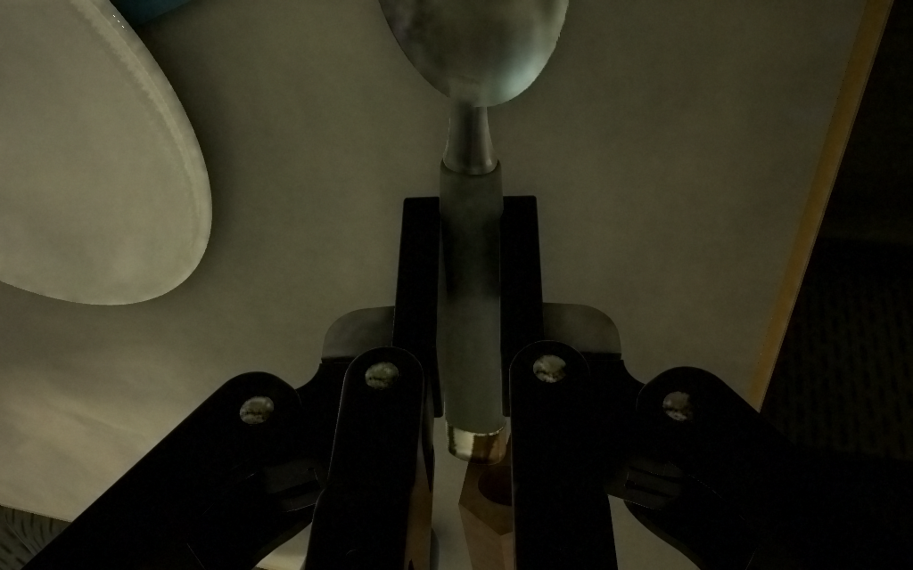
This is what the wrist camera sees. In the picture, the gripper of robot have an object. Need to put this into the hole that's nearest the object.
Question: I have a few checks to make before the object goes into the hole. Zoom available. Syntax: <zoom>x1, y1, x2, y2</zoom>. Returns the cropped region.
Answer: <zoom>310, 240, 620, 550</zoom>
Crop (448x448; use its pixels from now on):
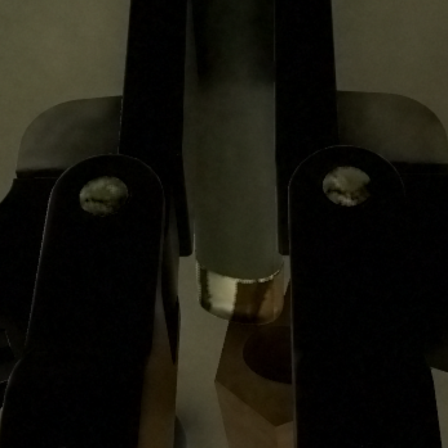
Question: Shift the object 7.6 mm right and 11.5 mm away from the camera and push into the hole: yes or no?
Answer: No. That move goes the wrong way. Tilt the object's rear end 4° left and 3° away from the camera, pivoting on its leading end. Shift the object 7.6 mm right and 11.5 mm towards the camera. Then slide it straight in.
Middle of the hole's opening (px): [289, 354]
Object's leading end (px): [240, 303]
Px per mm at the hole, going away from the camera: 5.0
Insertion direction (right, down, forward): [0.11, 0.70, 0.71]
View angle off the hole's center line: 30°
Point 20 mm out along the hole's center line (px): [282, 293]
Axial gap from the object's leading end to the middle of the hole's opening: 0.9 mm
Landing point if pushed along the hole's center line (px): [240, 306]
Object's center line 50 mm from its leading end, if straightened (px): [210, 128]
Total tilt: 5°
